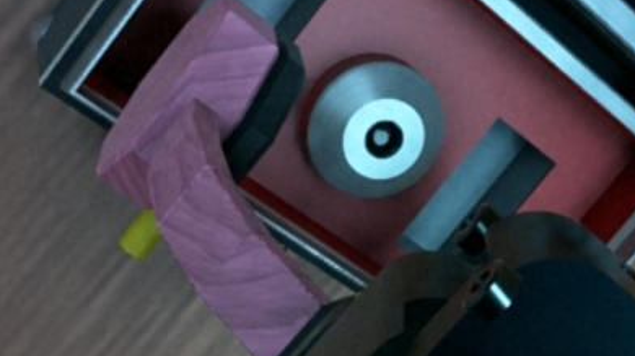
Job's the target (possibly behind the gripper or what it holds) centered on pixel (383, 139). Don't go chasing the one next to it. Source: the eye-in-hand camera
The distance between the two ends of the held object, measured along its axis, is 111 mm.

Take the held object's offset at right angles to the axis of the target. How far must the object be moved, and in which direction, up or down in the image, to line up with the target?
2.3 mm up
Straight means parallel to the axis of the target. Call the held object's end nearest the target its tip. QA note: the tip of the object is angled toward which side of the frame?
Right
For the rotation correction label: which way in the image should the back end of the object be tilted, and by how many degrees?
Right, 8°
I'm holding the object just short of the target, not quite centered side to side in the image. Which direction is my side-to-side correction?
Rightward.
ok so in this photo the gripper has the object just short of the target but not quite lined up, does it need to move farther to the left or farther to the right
farther to the right
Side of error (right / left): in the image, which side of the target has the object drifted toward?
Left
